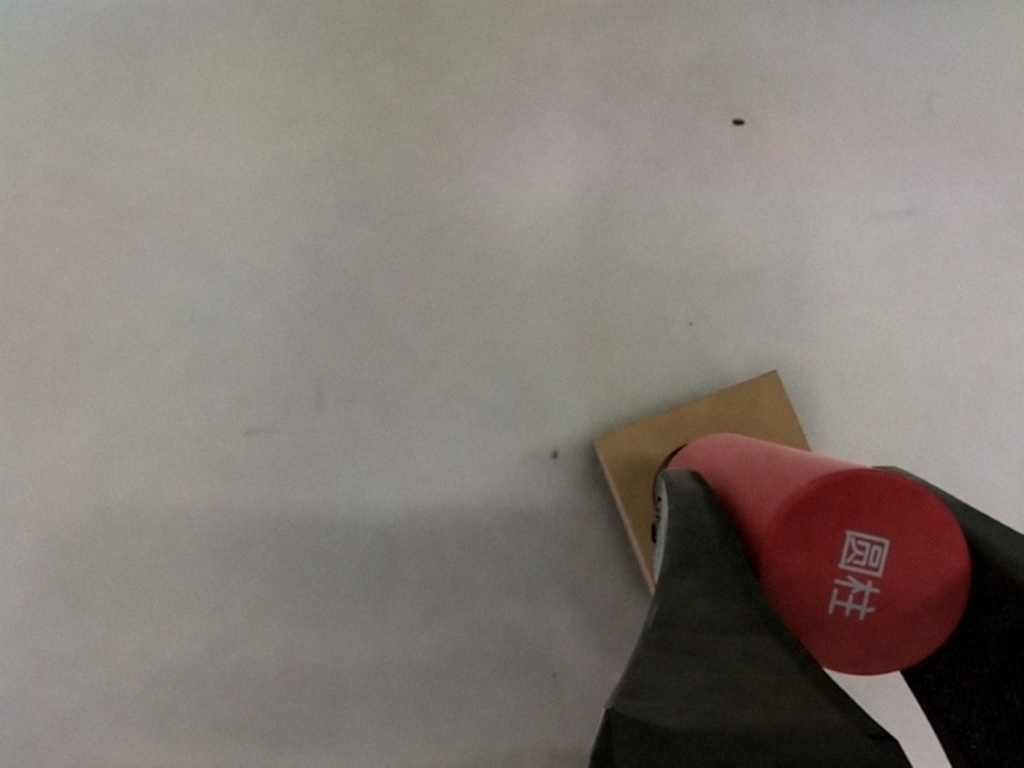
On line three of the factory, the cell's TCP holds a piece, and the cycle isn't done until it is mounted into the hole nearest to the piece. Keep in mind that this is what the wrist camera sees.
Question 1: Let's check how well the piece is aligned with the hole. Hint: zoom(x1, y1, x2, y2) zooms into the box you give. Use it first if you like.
zoom(600, 300, 920, 620)
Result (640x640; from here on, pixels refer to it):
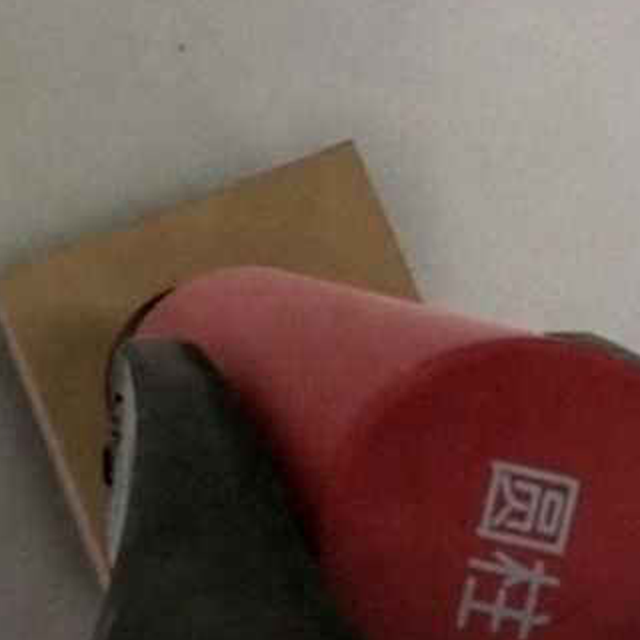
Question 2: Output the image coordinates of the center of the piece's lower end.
[247, 390]
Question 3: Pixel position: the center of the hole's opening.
[219, 389]
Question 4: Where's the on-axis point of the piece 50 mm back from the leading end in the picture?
[442, 513]
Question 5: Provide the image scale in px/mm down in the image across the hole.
7.5
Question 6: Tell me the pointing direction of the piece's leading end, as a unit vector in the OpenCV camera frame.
[0.03, -0.02, 1.00]
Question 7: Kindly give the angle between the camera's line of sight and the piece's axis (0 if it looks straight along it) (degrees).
19°
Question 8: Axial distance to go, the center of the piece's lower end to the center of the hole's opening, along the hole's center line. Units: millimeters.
Hard to tell when looking along the axis: about 11 to 31 mm. A look from the side would help.
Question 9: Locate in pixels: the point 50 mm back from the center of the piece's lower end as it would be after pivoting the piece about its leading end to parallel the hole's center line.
[398, 436]
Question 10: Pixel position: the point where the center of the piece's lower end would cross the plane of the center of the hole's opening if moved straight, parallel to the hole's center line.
[200, 376]
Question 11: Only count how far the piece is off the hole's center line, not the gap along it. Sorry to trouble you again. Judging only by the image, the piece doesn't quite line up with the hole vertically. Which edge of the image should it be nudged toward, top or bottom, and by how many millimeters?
Bottom, 2 mm
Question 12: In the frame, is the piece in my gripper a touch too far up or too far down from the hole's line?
up
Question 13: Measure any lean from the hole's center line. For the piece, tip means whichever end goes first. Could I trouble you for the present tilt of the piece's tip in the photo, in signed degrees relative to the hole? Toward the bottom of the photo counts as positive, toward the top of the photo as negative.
-7°
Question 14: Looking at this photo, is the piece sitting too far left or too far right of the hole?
It's sitting too far left.
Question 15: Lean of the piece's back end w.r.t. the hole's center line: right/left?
Right
